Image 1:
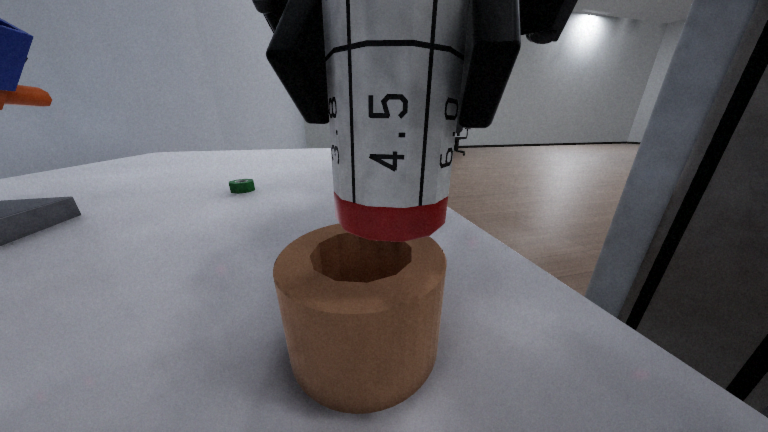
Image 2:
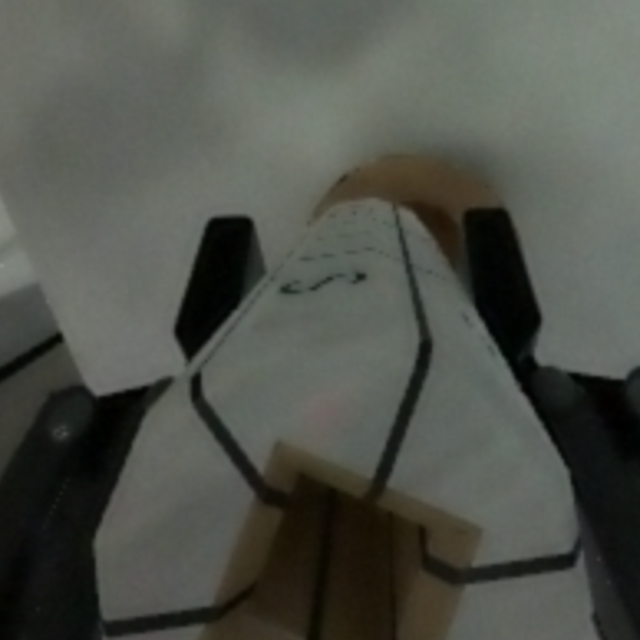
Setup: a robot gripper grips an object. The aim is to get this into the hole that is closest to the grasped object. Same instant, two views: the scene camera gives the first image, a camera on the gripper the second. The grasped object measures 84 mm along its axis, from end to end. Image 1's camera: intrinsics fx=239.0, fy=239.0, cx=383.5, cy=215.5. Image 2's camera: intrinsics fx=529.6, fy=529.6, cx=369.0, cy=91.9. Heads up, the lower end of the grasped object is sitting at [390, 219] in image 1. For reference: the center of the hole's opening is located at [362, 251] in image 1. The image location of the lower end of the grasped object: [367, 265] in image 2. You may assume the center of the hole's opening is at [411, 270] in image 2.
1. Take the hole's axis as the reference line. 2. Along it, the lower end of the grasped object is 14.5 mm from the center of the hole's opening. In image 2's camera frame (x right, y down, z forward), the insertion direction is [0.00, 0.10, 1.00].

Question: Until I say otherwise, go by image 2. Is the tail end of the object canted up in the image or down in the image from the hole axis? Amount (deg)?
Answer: 0.1° down
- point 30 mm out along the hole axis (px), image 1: [358, 161]
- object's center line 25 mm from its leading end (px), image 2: [364, 299]
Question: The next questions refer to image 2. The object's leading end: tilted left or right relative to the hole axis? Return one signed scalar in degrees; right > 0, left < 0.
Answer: 1.1
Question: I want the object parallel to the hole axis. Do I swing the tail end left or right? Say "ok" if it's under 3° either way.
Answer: ok
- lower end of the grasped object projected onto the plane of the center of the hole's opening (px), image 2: [368, 251]
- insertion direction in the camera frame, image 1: [0.00, 0.93, 0.36]
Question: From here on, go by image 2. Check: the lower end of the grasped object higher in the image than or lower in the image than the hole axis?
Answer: higher
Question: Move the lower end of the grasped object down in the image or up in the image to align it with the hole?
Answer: down
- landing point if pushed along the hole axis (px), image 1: [389, 262]
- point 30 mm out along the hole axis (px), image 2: [424, 309]
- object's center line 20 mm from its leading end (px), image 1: [391, 148]
